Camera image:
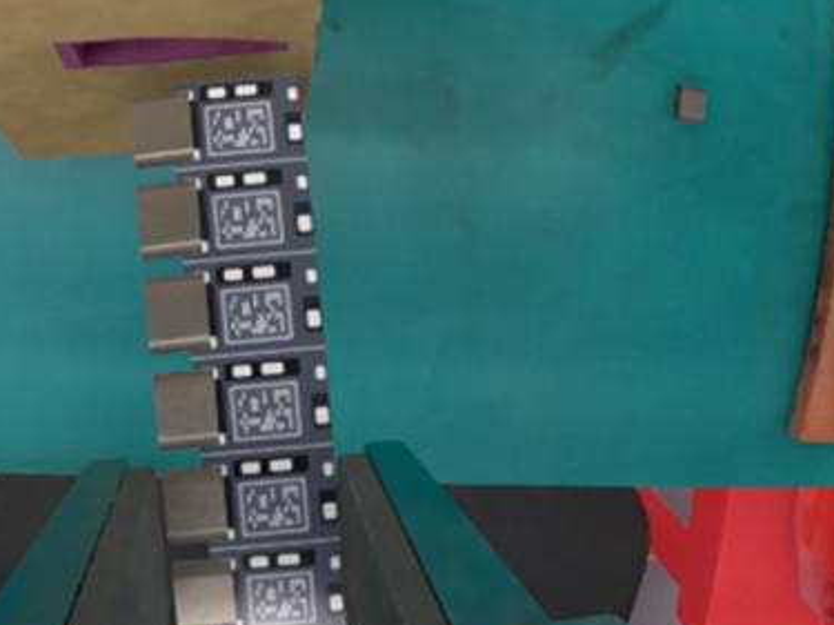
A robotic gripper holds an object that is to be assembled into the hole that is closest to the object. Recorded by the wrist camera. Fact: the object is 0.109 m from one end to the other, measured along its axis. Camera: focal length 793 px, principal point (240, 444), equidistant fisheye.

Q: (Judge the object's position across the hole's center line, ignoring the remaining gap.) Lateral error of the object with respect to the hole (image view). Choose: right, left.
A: Right
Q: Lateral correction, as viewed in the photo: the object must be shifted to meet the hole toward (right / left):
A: Left
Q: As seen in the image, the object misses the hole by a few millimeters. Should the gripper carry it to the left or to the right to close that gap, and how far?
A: To the left, 4.9 mm
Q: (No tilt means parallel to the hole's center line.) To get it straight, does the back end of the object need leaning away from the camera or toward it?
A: Toward the camera
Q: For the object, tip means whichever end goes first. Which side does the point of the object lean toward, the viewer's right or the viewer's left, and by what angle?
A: The viewer's left, 5°
